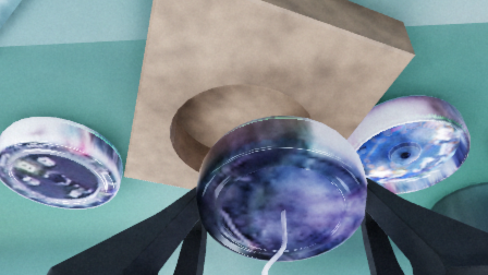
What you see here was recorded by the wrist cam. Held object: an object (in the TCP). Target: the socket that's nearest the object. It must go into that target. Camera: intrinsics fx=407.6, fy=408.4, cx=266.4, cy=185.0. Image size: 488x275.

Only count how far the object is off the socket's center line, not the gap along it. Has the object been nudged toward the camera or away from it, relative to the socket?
Toward it

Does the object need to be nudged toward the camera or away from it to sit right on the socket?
Away from it
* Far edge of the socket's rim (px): [246, 183]
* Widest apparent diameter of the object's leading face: 157 px
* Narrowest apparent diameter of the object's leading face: 116 px
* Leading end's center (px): [280, 180]
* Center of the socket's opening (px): [243, 140]

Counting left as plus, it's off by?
-16 mm

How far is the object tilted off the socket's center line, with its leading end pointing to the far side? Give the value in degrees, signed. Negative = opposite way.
11

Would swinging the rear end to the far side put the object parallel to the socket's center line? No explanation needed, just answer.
Yes
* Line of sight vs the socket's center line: 48°
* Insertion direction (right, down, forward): [-0.02, -0.82, 0.58]
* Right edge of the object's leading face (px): [358, 180]
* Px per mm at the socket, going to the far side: 1.4
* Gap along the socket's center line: 32 mm
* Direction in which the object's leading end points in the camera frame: [0.00, -0.69, 0.73]
